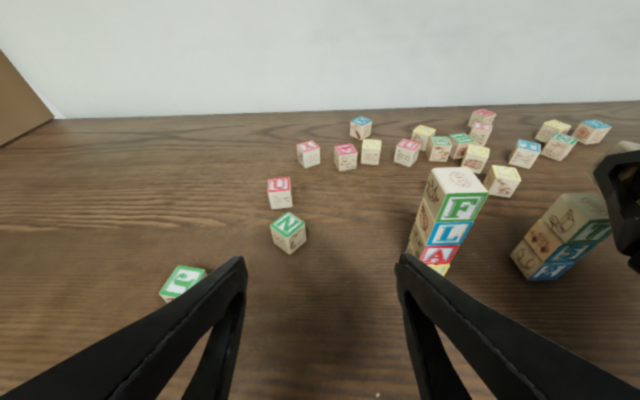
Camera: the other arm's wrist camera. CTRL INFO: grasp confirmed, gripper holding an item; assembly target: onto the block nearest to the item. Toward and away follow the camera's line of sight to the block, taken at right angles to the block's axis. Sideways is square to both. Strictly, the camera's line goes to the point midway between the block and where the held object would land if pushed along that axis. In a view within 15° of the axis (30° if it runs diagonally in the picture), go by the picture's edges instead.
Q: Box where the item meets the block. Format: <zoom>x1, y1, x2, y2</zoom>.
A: <zoom>500, 140, 640, 280</zoom>
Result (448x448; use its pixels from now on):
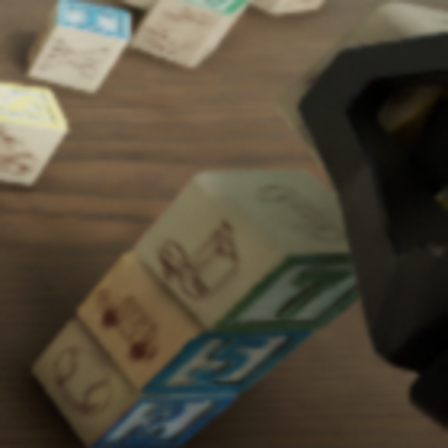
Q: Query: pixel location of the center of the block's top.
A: (299, 208)
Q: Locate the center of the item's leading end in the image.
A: (370, 161)
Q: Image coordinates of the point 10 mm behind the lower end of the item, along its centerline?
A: (412, 127)
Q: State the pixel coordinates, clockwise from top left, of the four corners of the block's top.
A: (195, 170), (306, 166), (416, 250), (292, 255)
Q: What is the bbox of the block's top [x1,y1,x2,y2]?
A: [195, 166, 416, 255]
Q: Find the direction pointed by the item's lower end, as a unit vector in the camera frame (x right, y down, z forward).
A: [-0.09, 0.71, 0.70]
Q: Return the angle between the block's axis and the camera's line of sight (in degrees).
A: 61°
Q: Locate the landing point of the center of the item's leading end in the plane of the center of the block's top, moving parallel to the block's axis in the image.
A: (307, 222)
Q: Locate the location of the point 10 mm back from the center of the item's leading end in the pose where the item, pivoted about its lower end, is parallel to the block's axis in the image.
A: (405, 126)
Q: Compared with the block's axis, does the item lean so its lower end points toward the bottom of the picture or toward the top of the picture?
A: up
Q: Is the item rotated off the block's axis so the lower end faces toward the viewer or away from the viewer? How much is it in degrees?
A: toward, 4°
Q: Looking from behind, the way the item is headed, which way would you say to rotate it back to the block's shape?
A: Counterclockwise.
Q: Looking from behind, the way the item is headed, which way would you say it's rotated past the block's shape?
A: Clockwise.
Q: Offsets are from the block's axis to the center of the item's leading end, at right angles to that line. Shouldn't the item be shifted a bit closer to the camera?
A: No
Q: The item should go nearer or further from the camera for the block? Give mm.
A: Further, 4.7 mm.
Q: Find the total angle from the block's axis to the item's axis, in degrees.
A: 7°
